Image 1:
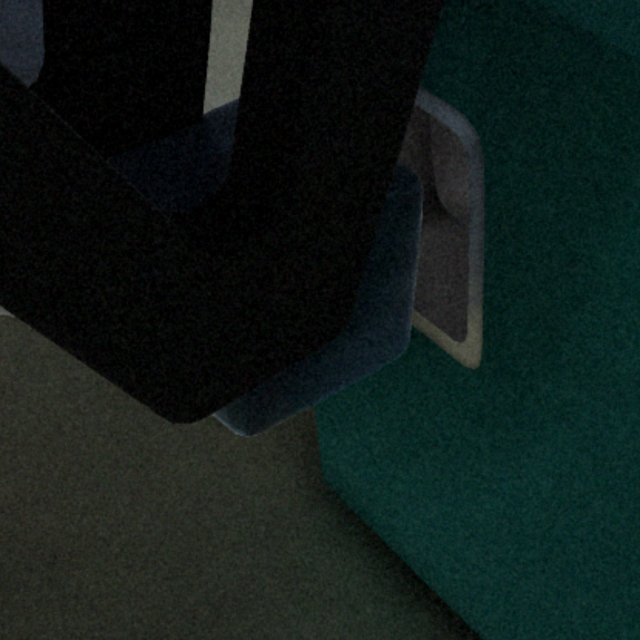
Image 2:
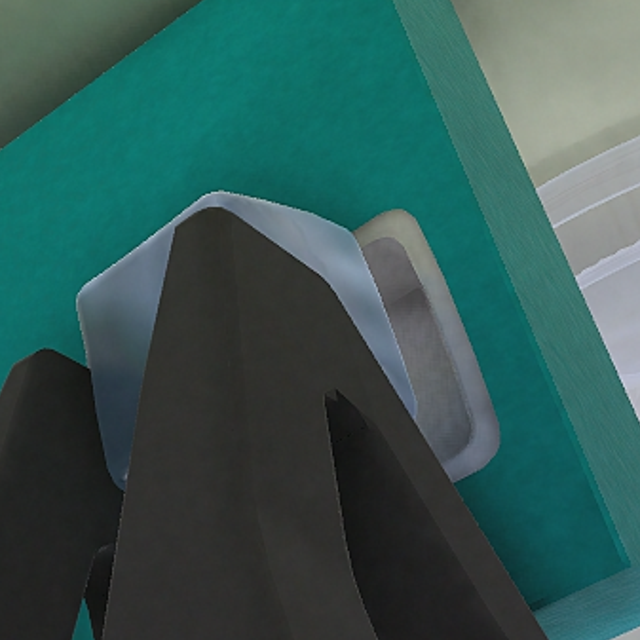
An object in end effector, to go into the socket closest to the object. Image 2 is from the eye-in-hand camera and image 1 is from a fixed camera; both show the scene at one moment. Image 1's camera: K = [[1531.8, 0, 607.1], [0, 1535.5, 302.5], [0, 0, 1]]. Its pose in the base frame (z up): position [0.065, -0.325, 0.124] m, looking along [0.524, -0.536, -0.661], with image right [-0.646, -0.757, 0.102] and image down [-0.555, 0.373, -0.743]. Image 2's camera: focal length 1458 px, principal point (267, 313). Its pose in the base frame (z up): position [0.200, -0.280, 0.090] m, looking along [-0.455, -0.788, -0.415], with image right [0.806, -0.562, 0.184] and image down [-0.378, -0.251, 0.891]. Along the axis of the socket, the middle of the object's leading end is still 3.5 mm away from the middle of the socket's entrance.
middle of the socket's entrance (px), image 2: (335, 388)
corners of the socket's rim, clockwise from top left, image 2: (207, 343), (399, 225), (483, 441), (270, 553)
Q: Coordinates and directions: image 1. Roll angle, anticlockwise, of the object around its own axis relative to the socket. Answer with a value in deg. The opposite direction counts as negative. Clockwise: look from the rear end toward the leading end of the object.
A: -3.0
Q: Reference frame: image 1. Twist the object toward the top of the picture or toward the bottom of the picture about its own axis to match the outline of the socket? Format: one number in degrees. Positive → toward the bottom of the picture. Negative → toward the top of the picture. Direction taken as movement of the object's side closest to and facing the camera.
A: -3.0
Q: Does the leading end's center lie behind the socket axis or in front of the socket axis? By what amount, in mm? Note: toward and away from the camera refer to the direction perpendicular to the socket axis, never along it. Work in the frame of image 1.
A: 0.6 mm behind
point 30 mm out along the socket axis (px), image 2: (101, 294)
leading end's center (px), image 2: (313, 372)
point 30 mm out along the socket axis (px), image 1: (38, 340)
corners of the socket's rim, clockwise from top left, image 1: (311, 33), (467, 139), (474, 360), (331, 243)
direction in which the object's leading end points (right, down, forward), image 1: [0.66, -0.41, 0.62]
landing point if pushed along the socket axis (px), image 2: (336, 381)
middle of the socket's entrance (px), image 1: (392, 197)
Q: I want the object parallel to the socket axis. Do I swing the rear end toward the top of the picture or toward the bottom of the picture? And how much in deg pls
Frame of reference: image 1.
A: 3.5 degrees up
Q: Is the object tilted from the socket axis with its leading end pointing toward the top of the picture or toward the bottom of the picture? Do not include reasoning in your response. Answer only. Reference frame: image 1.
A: up
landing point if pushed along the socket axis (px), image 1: (390, 200)
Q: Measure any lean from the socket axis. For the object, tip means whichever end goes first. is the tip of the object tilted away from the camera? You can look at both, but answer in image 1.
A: yes
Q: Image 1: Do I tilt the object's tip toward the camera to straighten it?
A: Yes.
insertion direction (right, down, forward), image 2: [0.56, 0.25, 0.79]
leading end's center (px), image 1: (353, 215)
